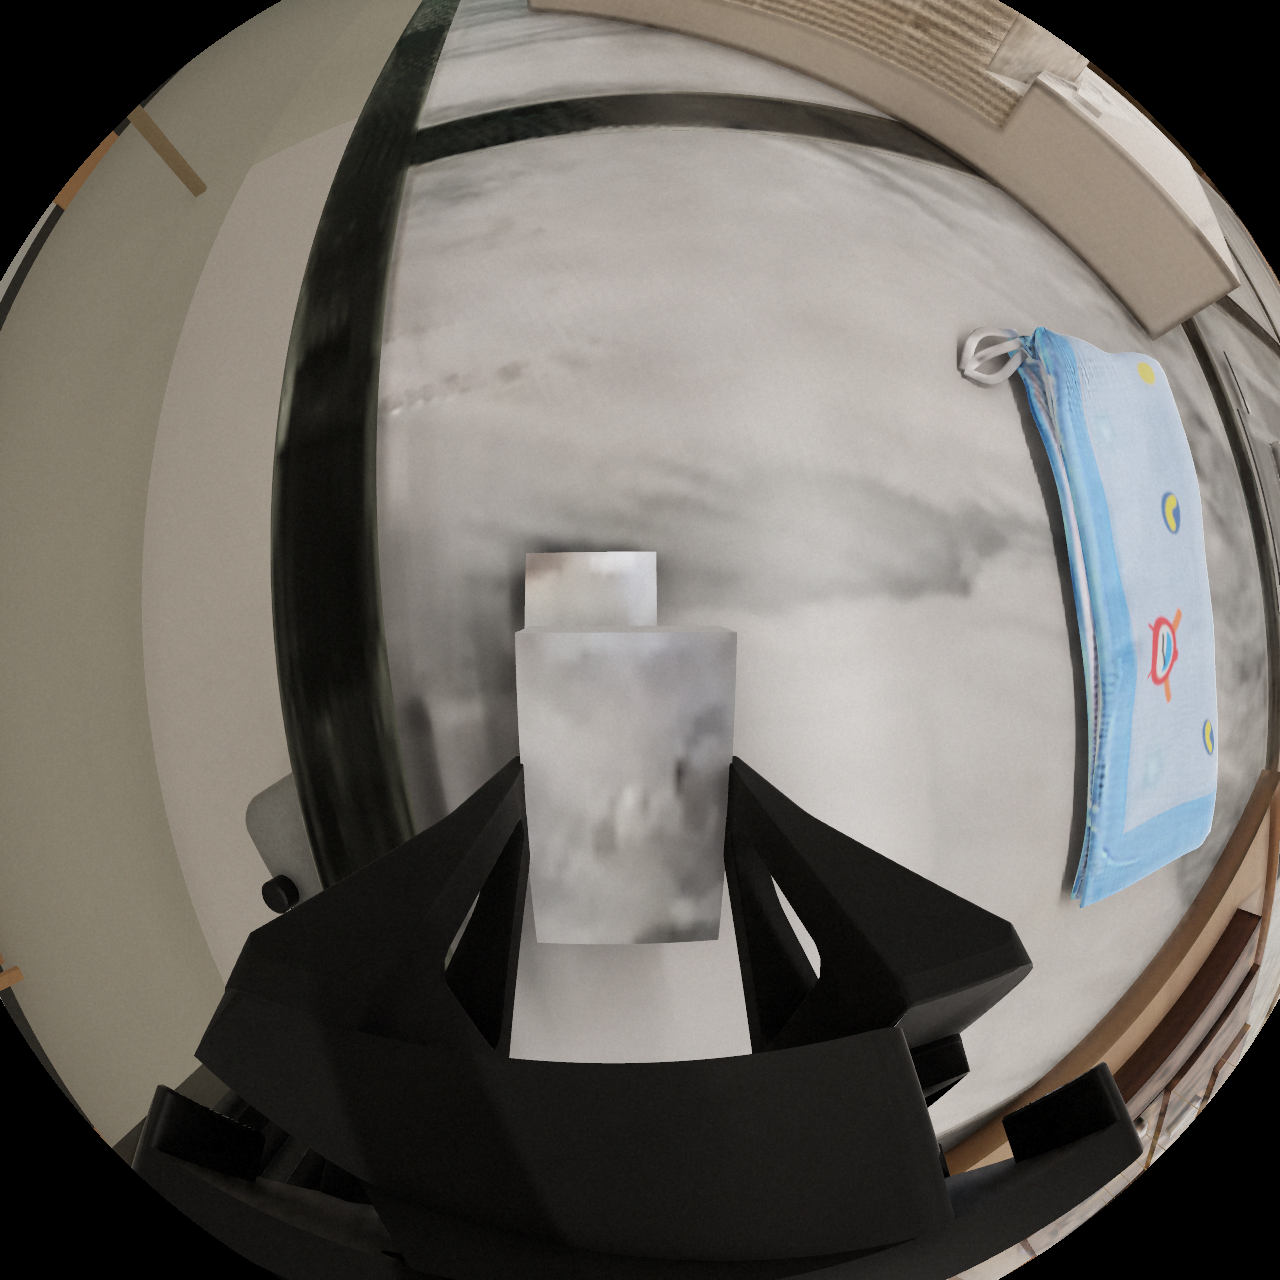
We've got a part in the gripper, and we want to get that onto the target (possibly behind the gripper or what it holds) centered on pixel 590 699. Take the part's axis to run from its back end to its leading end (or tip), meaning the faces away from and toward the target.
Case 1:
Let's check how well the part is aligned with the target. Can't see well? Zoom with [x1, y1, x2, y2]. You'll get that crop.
[240, 490, 950, 1200]
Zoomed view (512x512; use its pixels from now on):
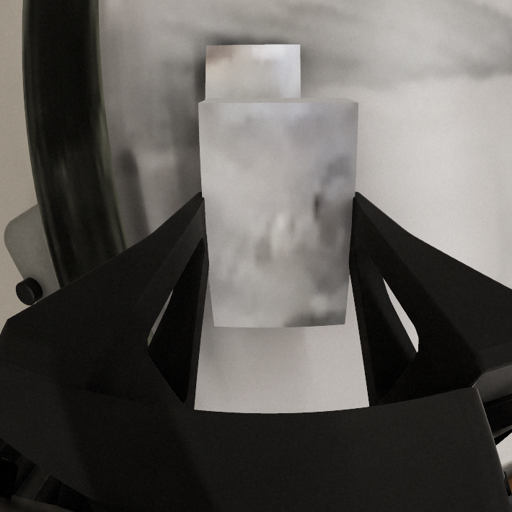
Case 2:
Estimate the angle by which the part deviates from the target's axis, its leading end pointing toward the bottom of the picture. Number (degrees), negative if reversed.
-9
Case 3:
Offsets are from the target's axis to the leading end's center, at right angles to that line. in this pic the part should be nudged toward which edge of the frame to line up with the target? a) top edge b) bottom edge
a
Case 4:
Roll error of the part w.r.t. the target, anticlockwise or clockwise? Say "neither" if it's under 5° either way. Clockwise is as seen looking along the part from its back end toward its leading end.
neither
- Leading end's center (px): (278, 209)
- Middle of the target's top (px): (252, 151)
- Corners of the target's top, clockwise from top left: (205, 44), (301, 43), (301, 253), (207, 252)
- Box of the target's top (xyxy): [205, 43, 301, 253]
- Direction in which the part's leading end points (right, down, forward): [-0.04, -0.11, 0.99]
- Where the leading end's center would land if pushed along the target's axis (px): (278, 204)
